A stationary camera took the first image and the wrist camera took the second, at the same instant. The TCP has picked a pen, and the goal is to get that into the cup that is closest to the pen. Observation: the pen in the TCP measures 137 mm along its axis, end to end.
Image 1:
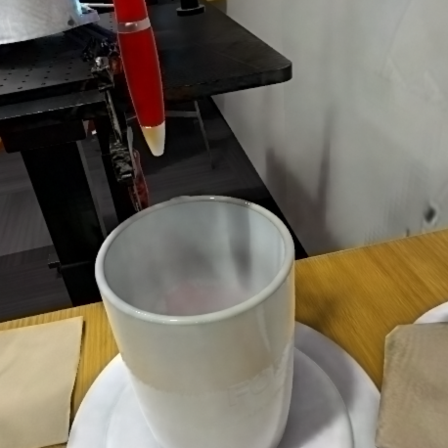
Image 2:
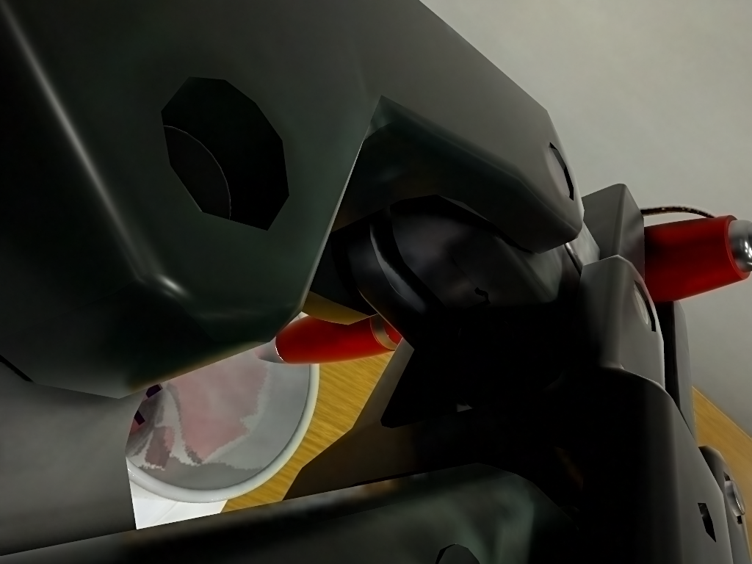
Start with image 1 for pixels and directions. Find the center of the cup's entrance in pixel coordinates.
(193, 247)

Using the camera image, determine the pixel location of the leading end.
(158, 154)

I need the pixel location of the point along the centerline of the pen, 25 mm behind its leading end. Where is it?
(147, 97)

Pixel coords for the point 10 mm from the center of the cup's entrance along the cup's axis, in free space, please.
(190, 229)

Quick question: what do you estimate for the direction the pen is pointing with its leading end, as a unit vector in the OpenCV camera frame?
[0.14, 0.85, 0.51]

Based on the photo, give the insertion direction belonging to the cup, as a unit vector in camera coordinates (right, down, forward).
[0.13, 0.86, 0.50]

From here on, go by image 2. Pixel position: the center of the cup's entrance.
(214, 360)

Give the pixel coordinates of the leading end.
(259, 351)

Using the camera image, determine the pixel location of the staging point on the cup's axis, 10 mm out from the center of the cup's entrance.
(230, 356)

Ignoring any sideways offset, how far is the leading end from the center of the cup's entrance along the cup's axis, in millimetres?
44.3 mm

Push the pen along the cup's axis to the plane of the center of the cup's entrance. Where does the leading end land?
(182, 370)

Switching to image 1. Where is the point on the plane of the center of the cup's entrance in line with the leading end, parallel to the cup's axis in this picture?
(173, 238)

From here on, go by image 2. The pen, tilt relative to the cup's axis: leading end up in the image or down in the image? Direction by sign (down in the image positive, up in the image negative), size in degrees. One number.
-1

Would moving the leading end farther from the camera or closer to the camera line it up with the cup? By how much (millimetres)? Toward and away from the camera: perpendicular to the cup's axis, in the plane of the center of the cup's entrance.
12.0 mm farther

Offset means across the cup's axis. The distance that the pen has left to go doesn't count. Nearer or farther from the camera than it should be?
nearer
